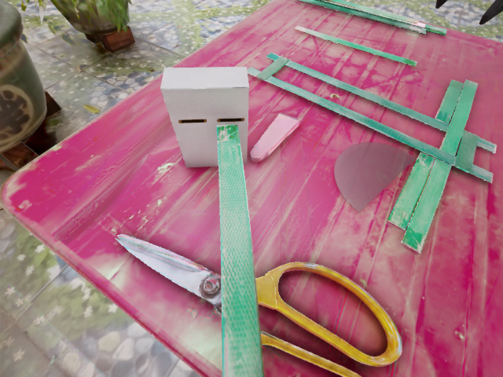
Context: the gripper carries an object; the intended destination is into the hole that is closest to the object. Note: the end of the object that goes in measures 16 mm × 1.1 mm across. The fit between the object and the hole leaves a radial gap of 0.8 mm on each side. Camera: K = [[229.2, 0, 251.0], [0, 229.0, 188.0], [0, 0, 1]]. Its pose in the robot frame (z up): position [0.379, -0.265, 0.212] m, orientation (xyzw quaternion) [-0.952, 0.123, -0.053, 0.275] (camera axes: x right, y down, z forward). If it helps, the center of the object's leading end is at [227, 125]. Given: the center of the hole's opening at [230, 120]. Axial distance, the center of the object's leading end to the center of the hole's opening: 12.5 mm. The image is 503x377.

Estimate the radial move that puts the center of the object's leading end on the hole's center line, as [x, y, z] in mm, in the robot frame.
[2.9, -0.5, -6.0]
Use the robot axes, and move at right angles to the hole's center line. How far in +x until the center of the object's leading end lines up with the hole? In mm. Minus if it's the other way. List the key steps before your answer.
Move right ≈ 3.0 mm, along [0.98, -0.18, -0.01]
Move away from the camera ≈ 5.9 mm, along [-0.01, 0.00, -1.00]
x: 3.0 × 0.98 + 5.9 × -0.01 = 2.9 mm
Answer: 2.9
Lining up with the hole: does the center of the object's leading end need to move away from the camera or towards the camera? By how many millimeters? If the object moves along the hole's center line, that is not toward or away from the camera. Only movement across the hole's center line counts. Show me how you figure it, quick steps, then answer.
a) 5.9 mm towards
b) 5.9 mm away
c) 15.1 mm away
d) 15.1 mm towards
Leading end at [227, 125], hole at [230, 120]
Gap along the axis ≈ 12.5 mm
Pushed straight in, it lands at [226, 114]
Its miss has a component of 6.1 px towards the camera
Scale that way ≈ 1.04 px/mm
Offset = 6.1 / 1.04 = 5.9 mm
Answer: b
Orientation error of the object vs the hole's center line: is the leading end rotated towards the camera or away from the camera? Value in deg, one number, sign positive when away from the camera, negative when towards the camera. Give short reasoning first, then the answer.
Leading end at [227, 125]
50 mm back along its center line: [229, 178]
If it were straight, that would be at [229, 181]
The difference has a component of 3.0 px towards the camera
At about 0.93 px/mm, that's 3.0 / 0.93 = 3.2 mm
Its back end leans asin(3.2 / 50) = 4° that way, so its leading end points away from the camera
Answer: 4
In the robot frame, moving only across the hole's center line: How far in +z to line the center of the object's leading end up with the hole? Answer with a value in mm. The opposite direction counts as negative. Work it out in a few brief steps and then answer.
Move right ≈ 3.0 mm, along [0.98, -0.18, -0.01]
Move away from the camera ≈ 5.9 mm, along [-0.01, 0.00, -1.00]
z: 3.0 × -0.01 + 5.9 × -1.0 = -5.9 mm
Answer: -5.9
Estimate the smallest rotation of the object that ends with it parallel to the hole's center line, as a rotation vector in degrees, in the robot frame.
[4, -1, 0]
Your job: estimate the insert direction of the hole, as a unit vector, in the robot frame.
[0.18, 0.98, 0.00]
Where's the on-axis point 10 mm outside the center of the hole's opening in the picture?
[231, 129]
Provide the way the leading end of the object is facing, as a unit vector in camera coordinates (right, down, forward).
[-0.09, -0.81, 0.59]
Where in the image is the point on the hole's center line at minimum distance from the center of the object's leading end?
[231, 131]
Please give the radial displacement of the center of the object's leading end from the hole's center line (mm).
6.6 mm
